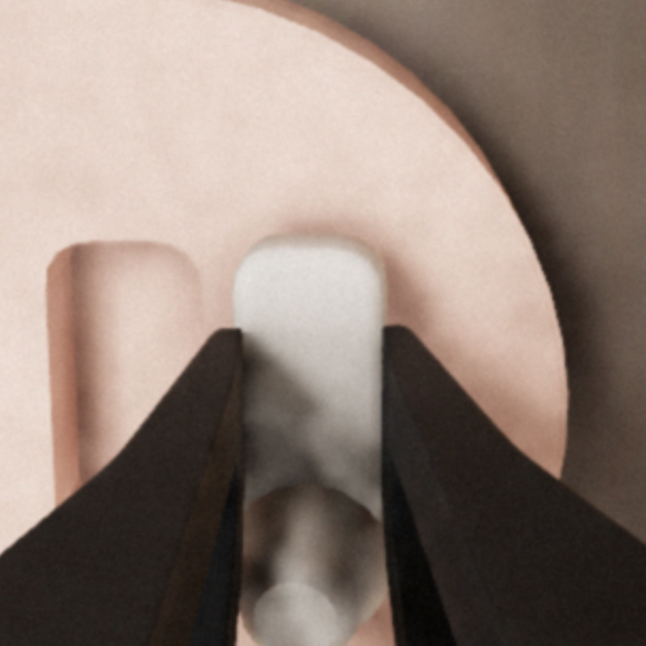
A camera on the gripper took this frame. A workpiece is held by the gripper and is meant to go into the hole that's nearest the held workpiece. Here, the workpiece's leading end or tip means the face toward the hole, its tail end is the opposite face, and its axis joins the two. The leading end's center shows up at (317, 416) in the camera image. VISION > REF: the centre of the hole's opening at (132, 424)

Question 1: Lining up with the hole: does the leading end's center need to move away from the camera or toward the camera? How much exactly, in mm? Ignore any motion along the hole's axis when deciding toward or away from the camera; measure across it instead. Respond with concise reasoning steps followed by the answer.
Leading end at (317, 416), hole at (132, 424)
Gap along the axis ≈ 5.8 mm
Pushed straight in, it lands at (319, 393)
Its miss has a component of 74.5 px toward the camera
Scale that way ≈ 7.21 px/mm
Offset = 74.5 / 7.21 = 10.3 mm
So: Away, 10.3 mm
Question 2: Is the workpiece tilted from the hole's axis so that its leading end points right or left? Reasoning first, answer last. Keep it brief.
Leading end at (317, 416)
10 mm back along its center line: (305, 457)
If it were straight, that would be at (314, 461)
The difference has a component of 9.3 px left
At about 9.04 px/mm, that's 9.3 / 9.04 = 1.0 mm
Its tail end leans asin(1.0 / 10) = 6° that way, so its leading end points right
So: Right
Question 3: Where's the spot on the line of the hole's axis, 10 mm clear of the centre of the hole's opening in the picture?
(113, 466)
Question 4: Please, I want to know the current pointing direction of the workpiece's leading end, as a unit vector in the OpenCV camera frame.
[0.11, -0.18, 0.98]
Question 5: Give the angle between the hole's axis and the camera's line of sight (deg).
31 degrees
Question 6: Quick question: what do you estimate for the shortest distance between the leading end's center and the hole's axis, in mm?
24.2 mm
